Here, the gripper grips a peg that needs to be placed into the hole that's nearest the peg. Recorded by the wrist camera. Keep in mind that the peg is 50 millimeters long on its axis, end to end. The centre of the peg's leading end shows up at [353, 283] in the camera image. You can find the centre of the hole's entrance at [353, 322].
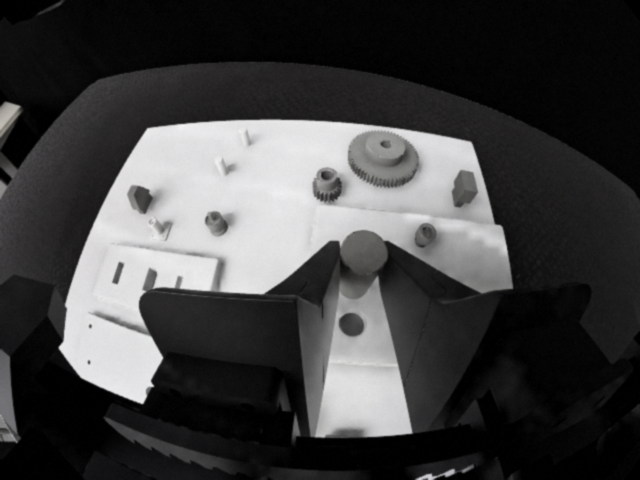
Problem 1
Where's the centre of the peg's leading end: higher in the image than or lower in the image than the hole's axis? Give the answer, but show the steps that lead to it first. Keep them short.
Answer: Bottom at [353, 283], hole at [353, 322]
Gap along the axis ≈ 28.7 mm
Pushed straight in, it lands at [348, 297]
Its miss has a component of 24.8 px toward the top of the picture
Scale that way ≈ 1.61 px/mm
Offset = 24.8 / 1.61 = 15.4 mm
Answer: higher

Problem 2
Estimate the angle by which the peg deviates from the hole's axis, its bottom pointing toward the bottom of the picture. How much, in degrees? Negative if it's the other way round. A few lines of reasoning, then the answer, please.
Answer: Bottom at [353, 283]
30 mm back along its center line: [358, 267]
If it were straight, that would be at [360, 262]
The difference has a component of 5.5 px toward the bottom of the picture
At about 2.31 px/mm, that's 5.5 / 2.31 = 2.4 mm
Its back end leans asin(2.4 / 30) = 5° that way, so its bottom points toward the top of the picture
Answer: -5
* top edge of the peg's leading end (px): [352, 268]
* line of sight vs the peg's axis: 13°
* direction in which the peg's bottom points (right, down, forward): [0.04, 0.37, 0.93]
